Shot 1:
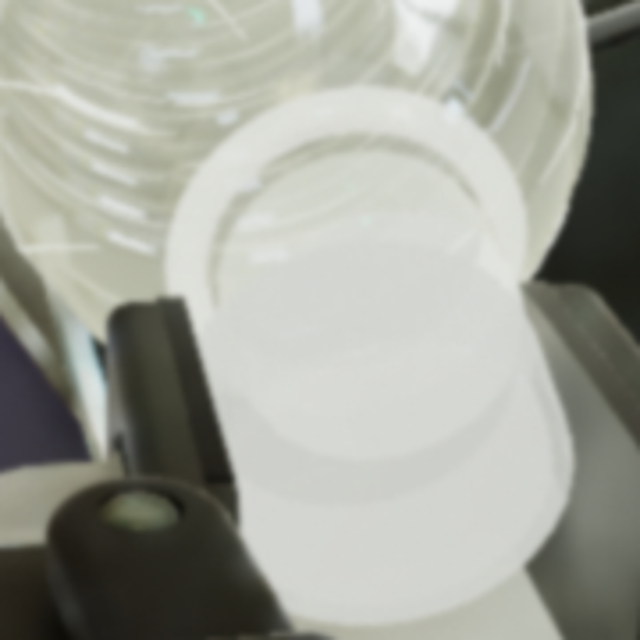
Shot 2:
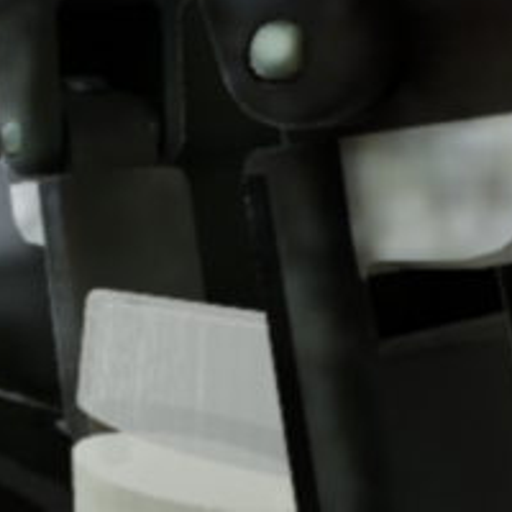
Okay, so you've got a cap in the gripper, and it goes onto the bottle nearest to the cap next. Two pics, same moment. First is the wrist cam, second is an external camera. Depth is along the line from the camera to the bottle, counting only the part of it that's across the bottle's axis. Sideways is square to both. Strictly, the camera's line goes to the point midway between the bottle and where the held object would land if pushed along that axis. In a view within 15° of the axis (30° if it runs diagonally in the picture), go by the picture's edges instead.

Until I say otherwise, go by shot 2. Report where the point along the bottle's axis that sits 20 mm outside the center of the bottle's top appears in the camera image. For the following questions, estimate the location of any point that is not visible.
(172, 280)
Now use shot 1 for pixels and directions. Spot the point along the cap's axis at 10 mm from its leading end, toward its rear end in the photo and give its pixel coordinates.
(378, 467)
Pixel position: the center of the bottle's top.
(381, 339)
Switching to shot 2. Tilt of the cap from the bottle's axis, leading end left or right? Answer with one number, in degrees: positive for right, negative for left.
-6
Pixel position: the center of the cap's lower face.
(215, 432)
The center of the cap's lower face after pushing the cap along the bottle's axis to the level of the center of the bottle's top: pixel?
(218, 470)
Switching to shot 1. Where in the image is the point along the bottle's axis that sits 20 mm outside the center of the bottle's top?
(439, 475)
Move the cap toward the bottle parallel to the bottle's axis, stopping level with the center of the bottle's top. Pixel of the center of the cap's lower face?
(348, 363)
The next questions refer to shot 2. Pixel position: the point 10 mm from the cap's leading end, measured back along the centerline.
(218, 338)
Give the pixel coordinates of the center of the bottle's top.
(184, 463)
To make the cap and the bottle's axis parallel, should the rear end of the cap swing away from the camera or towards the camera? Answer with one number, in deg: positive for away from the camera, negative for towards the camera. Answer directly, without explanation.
-3
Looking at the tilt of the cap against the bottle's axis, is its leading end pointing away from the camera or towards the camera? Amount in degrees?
Towards, 3°
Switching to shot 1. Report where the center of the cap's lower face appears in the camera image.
(357, 387)
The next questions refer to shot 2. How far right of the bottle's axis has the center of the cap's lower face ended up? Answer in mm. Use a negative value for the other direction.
3.3
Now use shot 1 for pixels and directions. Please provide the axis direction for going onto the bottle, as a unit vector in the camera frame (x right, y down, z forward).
[-0.05, -0.51, 0.86]
